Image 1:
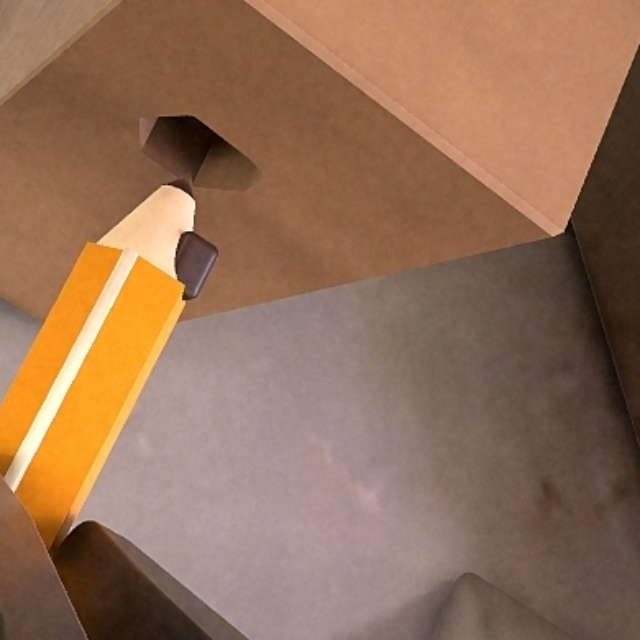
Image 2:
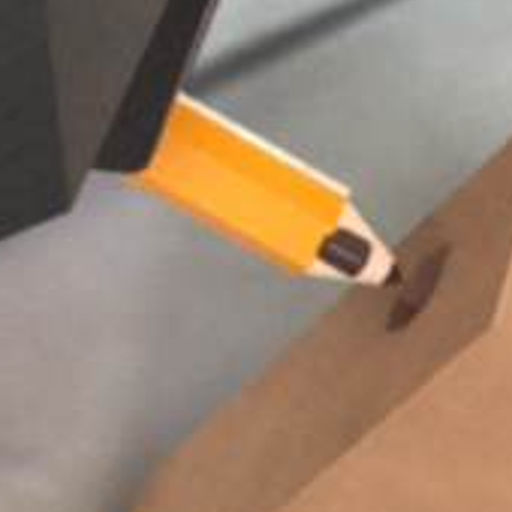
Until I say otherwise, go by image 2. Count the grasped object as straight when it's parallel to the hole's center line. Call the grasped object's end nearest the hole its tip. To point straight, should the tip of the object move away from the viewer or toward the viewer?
away
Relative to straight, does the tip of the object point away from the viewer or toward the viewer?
toward
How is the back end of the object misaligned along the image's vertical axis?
Tilted down
